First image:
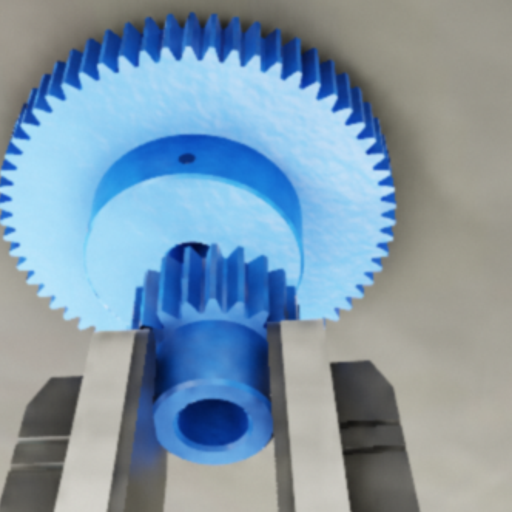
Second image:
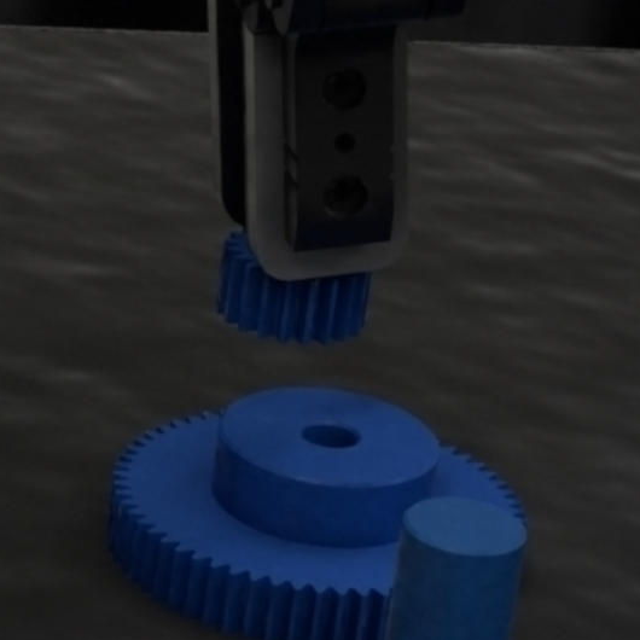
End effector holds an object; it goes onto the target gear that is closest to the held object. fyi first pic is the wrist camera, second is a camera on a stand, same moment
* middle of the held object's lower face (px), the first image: (216, 307)
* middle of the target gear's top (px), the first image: (193, 265)
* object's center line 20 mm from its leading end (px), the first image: (213, 424)
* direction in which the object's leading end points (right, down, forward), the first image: [0.01, -0.63, 0.78]
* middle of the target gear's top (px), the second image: (329, 433)
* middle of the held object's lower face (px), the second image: (290, 315)
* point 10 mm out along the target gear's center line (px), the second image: (338, 372)
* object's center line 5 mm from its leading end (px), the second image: (294, 284)
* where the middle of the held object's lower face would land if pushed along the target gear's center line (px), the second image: (275, 420)
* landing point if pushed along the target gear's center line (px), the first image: (220, 227)
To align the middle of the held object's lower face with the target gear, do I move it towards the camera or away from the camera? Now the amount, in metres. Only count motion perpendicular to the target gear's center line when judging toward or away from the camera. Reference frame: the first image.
away, 0.0076 m
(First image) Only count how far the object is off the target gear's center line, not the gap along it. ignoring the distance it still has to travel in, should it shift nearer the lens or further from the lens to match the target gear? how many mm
further from the lens, 7.6 mm
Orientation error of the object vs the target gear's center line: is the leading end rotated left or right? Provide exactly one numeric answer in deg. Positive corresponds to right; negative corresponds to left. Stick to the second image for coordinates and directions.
0
